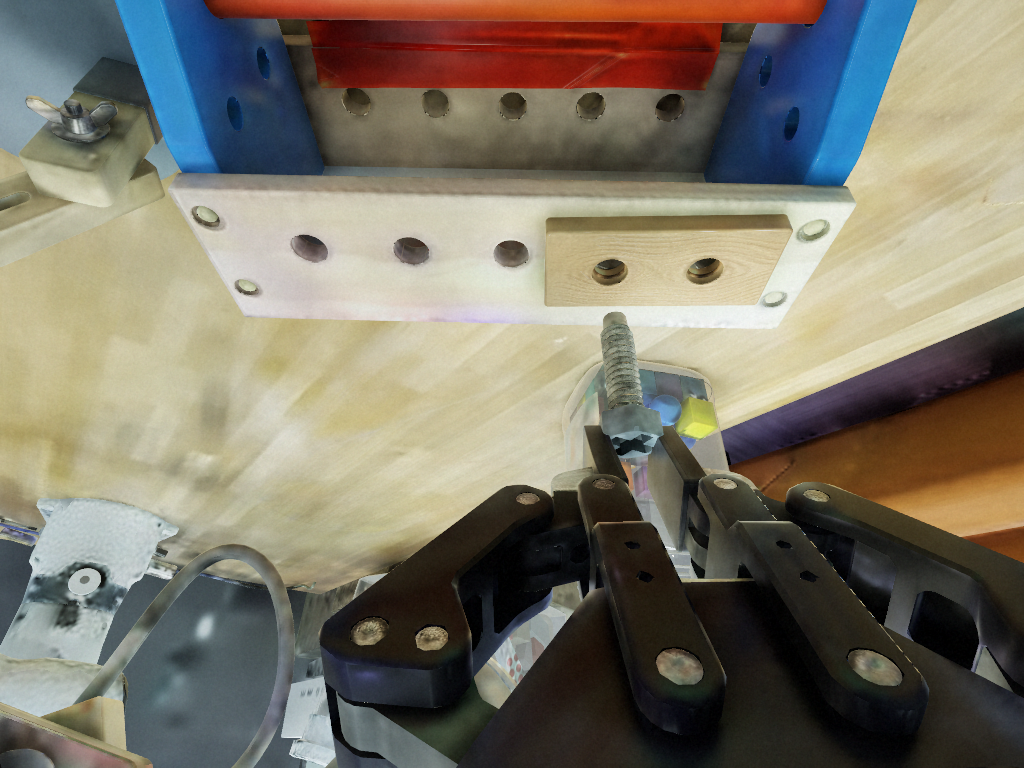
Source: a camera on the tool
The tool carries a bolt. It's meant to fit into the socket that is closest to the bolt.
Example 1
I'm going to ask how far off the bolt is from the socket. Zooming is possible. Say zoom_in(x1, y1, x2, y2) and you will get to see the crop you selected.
zoom_in(500, 180, 720, 400)
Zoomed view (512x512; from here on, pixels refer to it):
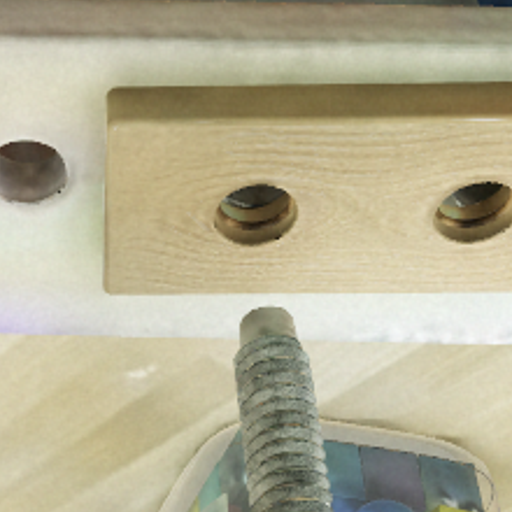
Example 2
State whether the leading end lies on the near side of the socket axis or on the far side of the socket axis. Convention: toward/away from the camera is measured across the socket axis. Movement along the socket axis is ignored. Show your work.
Leading end at [265, 321], socket at [255, 216]
Gap along the axis ≈ 25.0 mm
Pushed straight in, it lands at [253, 206]
Its miss has a component of 9.8 px to the near side
Scale that way ≈ 4.35 px/mm
Offset = 9.8 / 4.35 = 2.3 mm
Final answer: Near side
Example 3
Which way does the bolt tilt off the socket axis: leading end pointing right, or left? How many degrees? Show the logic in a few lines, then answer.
Leading end at [265, 321]
30 mm back along its center line: [287, 484]
If it were straight, that would be at [283, 483]
The difference has a component of 3.4 px right
At about 7.23 px/mm, that's 3.4 / 7.23 = 0.5 mm
Its rear end leans asin(0.5 / 30) = 1° that way, so its leading end points left
Final answer: Left, 1°
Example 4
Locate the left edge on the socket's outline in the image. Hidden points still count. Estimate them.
[214, 222]
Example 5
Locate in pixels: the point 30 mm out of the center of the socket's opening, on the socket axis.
[271, 355]
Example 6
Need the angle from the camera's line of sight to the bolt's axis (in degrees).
51°
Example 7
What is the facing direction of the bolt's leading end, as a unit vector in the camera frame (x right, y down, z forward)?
[0.00, -0.84, 0.55]
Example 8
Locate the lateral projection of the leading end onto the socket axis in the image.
[268, 330]
